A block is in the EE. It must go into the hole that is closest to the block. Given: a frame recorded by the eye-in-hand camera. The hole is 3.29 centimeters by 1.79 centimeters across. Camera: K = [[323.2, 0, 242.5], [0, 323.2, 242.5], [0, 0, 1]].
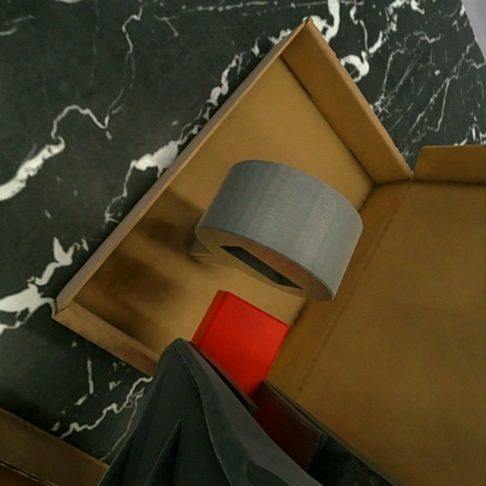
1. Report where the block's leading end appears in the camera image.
(253, 306)
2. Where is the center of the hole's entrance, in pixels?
(260, 267)
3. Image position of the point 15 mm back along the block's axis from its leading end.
(236, 342)
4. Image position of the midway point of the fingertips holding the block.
(233, 352)
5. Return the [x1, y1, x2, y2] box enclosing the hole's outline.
[217, 245, 304, 289]
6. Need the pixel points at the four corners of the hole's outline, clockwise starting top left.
(217, 245), (240, 246), (304, 289), (277, 284)
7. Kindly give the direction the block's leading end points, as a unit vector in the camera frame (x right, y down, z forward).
[0.46, -0.86, 0.23]
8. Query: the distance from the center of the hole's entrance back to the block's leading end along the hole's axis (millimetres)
14
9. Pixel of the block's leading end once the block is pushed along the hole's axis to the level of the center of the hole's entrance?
(269, 275)
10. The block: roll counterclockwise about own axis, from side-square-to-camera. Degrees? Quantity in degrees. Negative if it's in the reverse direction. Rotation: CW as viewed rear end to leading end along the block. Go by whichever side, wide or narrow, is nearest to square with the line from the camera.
-21.0
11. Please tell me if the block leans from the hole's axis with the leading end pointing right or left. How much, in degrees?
0.9° right
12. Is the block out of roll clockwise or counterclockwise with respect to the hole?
counterclockwise
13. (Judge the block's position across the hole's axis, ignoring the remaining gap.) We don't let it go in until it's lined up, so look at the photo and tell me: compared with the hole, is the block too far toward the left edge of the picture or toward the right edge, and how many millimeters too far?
Toward the right edge, 4 mm
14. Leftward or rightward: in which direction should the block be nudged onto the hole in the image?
Leftward
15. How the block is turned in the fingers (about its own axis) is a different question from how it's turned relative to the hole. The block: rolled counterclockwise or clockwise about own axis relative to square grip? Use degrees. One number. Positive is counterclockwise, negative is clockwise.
12.0
